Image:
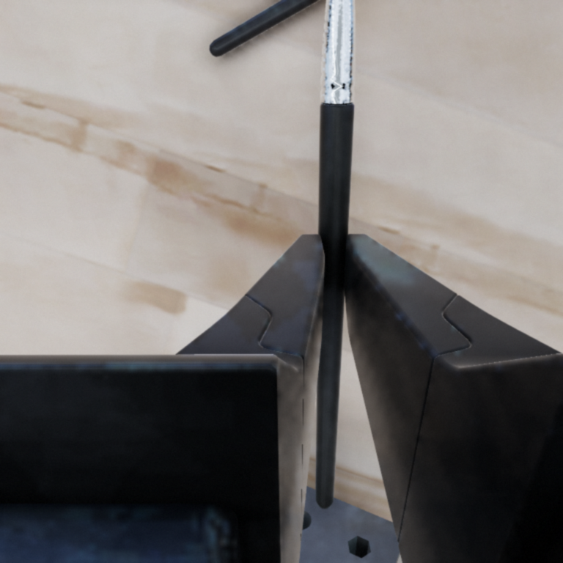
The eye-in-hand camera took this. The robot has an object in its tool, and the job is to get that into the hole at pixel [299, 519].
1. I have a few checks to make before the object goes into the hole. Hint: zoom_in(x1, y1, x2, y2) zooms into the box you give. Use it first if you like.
zoom_in(280, 423, 420, 563)
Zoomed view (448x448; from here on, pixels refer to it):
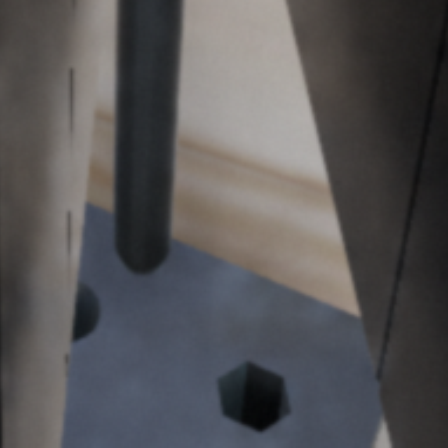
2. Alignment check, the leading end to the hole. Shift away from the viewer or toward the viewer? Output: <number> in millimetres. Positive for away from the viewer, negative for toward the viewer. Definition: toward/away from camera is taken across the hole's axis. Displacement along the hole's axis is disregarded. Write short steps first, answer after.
Leading end at (141, 262), hole at (63, 309)
Gap along the axis ≈ 6.9 mm
Pushed straight in, it lands at (138, 317)
Its miss has a component of 2.4 px toward the viewer
Scale that way ≈ 9.84 px/mm
Offset = 2.4 / 9.84 = 0.2 mm
=> 0.2
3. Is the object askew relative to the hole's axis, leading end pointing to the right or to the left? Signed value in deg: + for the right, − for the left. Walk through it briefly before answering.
Leading end at (141, 262)
20 mm back along its center line: (146, 88)
If it were straight, that would be at (151, 90)
The difference has a component of 4.7 px to the left
At about 12.49 px/mm, that's 4.7 / 12.49 = 0.4 mm
Its back end leans asin(0.4 / 20) = 1° that way, so its leading end points to the right
=> 1
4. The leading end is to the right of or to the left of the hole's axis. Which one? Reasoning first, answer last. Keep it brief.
Leading end at (141, 262), hole at (63, 309)
Gap along the axis ≈ 6.9 mm
Pushed straight in, it lands at (138, 317)
Its miss has a component of 75.8 px to the right
Scale that way ≈ 11.39 px/mm
Offset = 75.8 / 11.39 = 6.7 mm
=> Right
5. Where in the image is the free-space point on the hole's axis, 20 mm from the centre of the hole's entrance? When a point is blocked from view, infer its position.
(67, 144)
